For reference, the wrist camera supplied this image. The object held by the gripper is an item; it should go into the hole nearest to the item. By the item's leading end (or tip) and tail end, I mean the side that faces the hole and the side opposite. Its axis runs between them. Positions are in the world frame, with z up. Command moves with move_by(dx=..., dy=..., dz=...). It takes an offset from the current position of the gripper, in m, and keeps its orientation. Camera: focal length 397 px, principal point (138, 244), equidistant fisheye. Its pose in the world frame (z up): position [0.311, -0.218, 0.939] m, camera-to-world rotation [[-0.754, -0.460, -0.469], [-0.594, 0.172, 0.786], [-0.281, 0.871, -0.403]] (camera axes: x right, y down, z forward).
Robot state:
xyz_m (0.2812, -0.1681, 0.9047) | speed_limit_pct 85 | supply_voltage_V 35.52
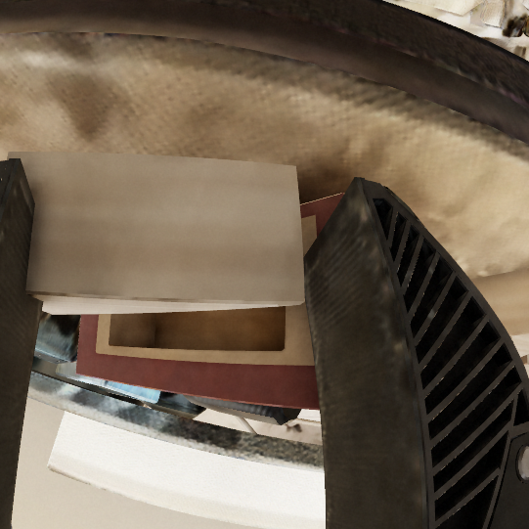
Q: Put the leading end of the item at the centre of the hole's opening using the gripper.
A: move_by(dx=-0.0283, dy=0.0197, dz=-0.0022)
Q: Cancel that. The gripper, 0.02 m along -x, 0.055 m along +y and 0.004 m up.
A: move_by(dx=-0.0200, dy=0.0550, dz=0.0040)
